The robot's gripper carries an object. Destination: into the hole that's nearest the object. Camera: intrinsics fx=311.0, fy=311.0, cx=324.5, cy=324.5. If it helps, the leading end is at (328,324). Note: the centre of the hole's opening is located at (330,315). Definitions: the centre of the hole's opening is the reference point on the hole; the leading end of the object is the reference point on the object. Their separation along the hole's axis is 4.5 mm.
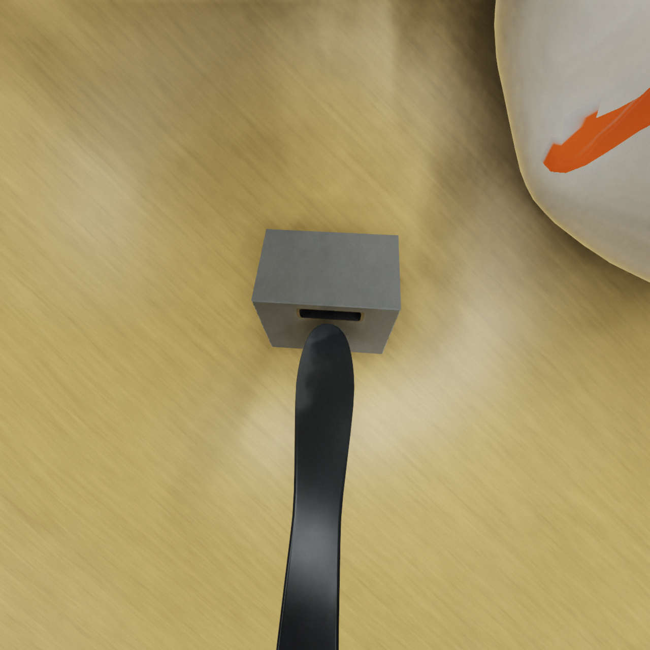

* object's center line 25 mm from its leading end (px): (324,385)
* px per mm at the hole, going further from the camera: 1.2
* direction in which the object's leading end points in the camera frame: [0.06, -0.84, 0.55]
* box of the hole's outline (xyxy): [298, 308, 361, 321]
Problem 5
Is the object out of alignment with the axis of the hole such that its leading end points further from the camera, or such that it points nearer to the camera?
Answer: further
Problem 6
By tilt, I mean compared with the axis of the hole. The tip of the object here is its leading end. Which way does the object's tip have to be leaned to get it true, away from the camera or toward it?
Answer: Toward
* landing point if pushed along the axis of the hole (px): (329,314)
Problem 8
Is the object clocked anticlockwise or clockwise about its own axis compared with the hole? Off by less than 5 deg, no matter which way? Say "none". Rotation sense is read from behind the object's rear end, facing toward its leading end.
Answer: clockwise
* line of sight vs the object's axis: 57 deg
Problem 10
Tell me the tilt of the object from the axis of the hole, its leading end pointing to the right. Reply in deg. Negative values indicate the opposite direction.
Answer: -1
